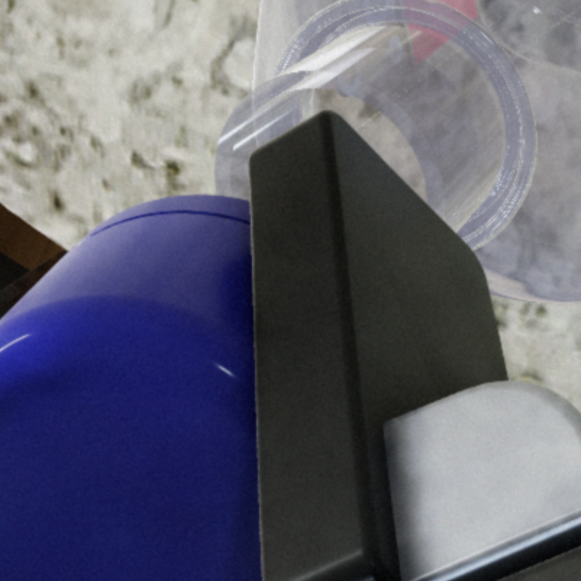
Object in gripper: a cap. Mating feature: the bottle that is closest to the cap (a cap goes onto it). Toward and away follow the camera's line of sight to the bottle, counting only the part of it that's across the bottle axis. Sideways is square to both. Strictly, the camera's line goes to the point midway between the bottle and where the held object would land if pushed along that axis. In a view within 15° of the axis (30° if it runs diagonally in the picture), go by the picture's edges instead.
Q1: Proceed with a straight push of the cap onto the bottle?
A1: No. Tilt the cap's back end 7° up in the image and 8° farther from the camera, pivoting on its leading end. Shift the cap 6.0 mm up in the image. Then slide it straight on.
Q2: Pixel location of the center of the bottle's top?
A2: [325, 191]
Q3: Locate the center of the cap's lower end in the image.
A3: [220, 379]
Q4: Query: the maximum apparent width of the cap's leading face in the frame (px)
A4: 395 px
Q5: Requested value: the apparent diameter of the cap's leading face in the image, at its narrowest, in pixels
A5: 338 px
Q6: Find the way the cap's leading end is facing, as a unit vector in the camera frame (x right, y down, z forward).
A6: [0.25, -0.28, 0.93]
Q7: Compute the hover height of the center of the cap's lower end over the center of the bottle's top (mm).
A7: 32.6 mm
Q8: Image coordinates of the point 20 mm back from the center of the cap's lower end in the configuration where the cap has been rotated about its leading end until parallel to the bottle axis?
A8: [82, 514]
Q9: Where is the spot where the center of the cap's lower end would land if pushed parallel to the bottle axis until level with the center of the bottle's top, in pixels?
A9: [368, 232]
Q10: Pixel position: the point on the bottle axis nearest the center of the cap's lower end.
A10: [166, 326]
